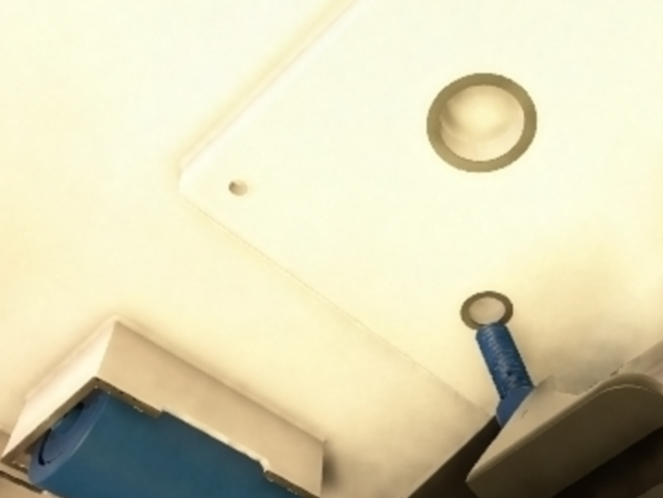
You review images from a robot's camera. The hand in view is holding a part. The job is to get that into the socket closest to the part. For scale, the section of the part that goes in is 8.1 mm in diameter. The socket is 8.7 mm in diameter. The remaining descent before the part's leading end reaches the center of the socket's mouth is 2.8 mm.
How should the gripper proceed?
Swing the part's rear end 12.7 deg left and 13.2 deg to the near side, pivoting on its leading end. Move the part 4.1 mm to the near side. Then push it straight in.
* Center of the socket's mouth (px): (486, 311)
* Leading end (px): (491, 332)
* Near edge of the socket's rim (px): (484, 297)
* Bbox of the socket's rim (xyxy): [468, 297, 505, 325]
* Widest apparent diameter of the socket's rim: 37 px
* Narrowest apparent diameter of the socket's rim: 28 px
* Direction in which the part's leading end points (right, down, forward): [-0.33, -0.73, 0.59]
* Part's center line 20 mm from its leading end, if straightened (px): (500, 393)
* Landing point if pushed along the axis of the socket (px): (490, 324)
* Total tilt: 18.2 deg
